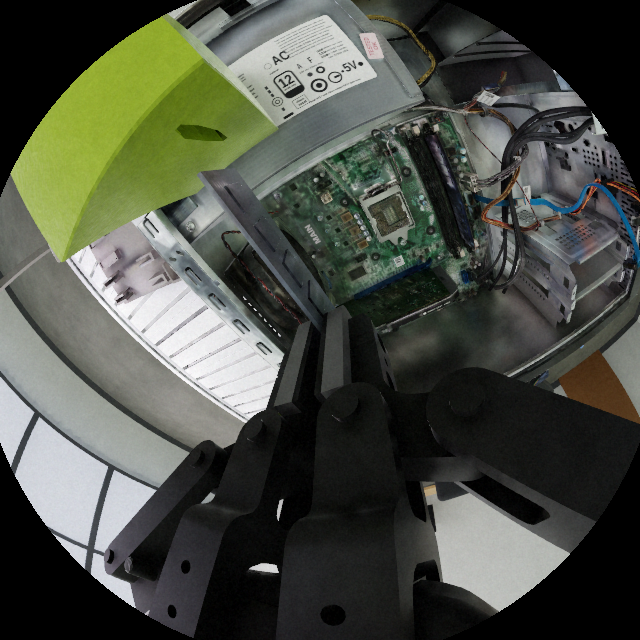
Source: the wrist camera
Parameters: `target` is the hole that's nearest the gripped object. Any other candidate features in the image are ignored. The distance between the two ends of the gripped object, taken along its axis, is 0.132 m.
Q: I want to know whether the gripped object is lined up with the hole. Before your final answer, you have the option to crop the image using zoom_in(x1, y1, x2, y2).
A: zoom_in(90, 80, 340, 330)
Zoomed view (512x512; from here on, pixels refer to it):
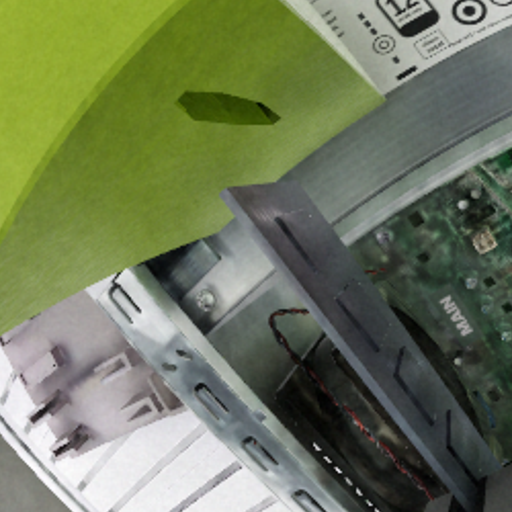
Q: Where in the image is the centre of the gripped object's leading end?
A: (264, 185)
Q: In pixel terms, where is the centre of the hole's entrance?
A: (237, 111)
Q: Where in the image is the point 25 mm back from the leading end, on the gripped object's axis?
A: (363, 317)
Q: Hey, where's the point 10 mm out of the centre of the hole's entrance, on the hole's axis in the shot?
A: (281, 168)
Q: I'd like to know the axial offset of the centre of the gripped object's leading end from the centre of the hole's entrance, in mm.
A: 8
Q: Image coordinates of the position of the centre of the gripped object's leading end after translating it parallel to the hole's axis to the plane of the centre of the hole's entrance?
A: (232, 144)
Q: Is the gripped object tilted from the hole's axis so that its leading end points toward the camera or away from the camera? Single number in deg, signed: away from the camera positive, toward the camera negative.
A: 0
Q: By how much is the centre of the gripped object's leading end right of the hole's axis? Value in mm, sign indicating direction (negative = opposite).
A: -3
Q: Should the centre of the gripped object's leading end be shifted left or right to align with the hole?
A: right
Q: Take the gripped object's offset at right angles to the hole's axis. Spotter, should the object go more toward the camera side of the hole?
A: Yes
